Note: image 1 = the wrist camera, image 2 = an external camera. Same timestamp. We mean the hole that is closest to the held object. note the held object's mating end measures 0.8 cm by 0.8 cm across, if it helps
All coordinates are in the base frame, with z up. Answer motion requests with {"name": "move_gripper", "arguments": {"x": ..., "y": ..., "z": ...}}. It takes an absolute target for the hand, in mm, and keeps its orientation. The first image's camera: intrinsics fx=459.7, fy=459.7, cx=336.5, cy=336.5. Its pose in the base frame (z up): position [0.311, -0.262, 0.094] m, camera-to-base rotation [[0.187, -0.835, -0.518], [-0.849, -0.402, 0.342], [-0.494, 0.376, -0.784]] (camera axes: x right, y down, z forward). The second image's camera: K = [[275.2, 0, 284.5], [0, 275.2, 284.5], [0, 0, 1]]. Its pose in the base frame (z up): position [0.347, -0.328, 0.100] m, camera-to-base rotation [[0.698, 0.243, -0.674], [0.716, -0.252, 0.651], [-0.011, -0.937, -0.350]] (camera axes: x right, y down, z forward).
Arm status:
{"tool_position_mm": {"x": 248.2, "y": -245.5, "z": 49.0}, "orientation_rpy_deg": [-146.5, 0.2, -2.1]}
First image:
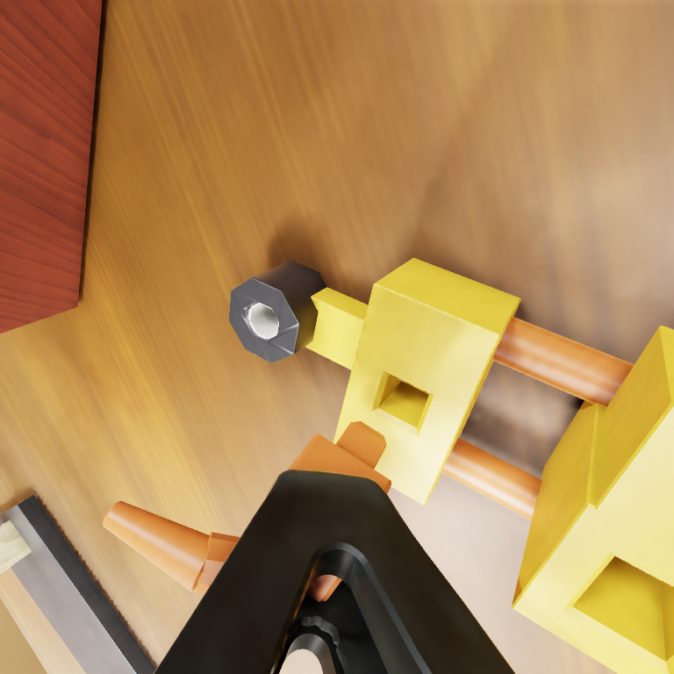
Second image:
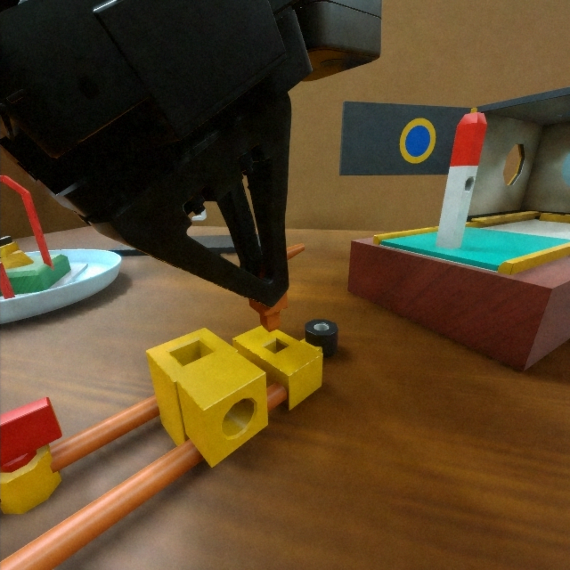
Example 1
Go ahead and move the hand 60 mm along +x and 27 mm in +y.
{"name": "move_gripper", "arguments": {"x": 308.2, "y": -218.5, "z": 49.0}}
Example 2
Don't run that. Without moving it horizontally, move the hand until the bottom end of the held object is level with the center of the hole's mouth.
{"name": "move_gripper", "arguments": {"x": 248.2, "y": -245.5, "z": 42.9}}
